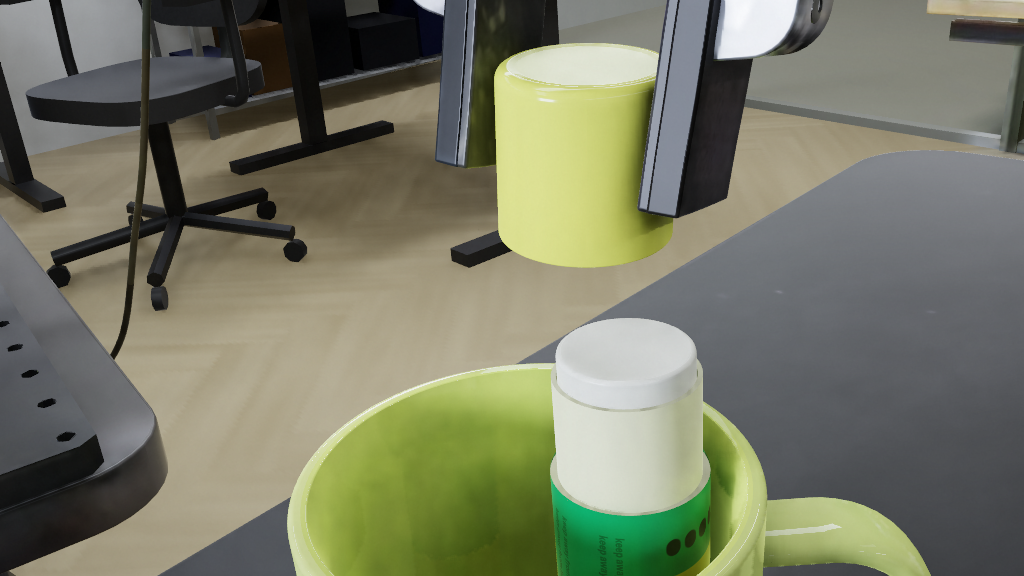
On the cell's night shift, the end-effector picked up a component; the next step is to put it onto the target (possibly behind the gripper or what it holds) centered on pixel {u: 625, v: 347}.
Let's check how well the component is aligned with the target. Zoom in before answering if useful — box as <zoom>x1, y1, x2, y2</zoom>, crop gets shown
<zoom>370, 0, 890, 520</zoom>
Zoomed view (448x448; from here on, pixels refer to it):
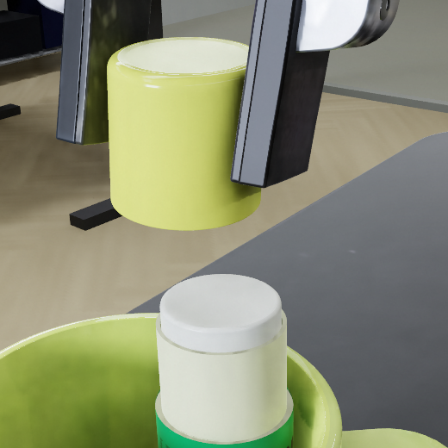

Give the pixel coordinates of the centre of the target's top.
(220, 299)

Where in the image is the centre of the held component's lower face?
(185, 197)

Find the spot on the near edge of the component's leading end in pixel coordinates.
(185, 231)

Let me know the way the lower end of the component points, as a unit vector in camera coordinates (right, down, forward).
[0.03, 0.88, 0.47]

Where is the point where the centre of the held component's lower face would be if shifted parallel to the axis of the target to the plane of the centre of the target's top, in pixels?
(189, 281)

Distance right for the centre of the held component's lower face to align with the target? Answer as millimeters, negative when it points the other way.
+6.3

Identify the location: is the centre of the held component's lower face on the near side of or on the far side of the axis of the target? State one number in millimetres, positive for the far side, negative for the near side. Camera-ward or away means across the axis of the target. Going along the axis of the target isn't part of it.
+8.7

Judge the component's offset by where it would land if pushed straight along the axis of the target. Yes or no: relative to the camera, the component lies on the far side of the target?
Yes

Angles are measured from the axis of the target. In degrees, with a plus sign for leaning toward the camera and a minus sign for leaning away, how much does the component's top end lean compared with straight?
+4°

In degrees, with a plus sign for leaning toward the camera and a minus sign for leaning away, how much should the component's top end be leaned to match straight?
-4°

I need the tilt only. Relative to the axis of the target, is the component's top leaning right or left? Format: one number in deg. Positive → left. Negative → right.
-3

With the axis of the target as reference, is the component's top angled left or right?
Right

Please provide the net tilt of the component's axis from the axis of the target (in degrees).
5
